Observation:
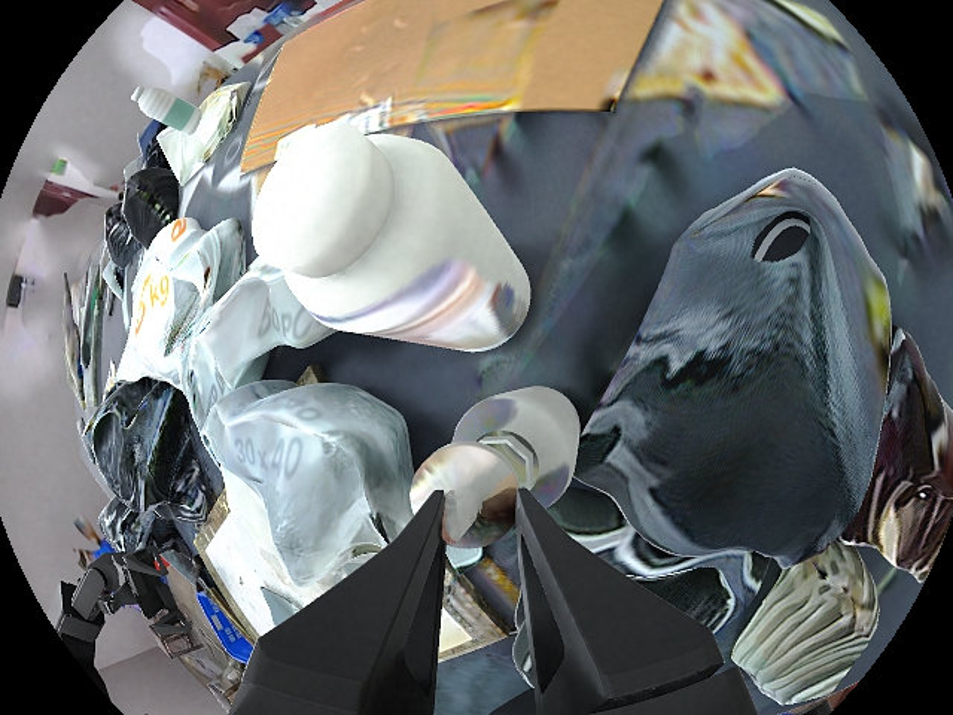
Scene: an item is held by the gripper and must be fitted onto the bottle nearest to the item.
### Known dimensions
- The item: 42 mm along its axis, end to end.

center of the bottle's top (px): (495, 473)
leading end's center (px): (468, 489)
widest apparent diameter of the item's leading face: 100 px
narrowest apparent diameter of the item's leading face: 92 px
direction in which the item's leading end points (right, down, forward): [0.09, 0.07, 0.99]
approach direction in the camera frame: [0.31, 0.04, 0.95]
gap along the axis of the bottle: 25.0 mm
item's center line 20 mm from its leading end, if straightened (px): (447, 508)
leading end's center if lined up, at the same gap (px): (478, 492)
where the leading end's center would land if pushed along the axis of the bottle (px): (487, 471)
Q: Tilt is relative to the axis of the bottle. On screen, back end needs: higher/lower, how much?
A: Lower, 2°
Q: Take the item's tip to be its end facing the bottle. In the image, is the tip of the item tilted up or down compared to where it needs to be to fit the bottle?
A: down
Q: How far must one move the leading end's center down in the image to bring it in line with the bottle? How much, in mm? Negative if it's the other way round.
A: 0.7
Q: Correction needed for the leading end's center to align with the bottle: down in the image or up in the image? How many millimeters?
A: 0.7 mm down
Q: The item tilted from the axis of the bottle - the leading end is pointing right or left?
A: left
